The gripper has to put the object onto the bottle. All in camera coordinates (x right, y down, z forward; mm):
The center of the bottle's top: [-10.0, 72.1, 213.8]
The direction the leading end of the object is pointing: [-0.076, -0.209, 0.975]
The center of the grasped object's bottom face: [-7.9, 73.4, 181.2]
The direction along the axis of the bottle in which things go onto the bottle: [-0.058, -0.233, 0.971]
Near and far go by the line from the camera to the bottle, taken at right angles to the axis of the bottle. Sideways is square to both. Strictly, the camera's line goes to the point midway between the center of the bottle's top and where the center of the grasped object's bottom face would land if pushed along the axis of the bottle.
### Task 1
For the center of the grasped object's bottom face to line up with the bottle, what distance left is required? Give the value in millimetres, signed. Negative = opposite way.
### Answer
+0.3
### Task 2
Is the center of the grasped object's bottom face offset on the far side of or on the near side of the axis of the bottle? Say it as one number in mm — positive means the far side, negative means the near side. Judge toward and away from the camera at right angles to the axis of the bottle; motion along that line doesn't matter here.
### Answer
-6.3
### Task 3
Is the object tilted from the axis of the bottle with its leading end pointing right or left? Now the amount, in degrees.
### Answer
left, 1°
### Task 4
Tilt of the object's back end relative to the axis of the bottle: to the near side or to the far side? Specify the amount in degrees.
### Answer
near side, 1°
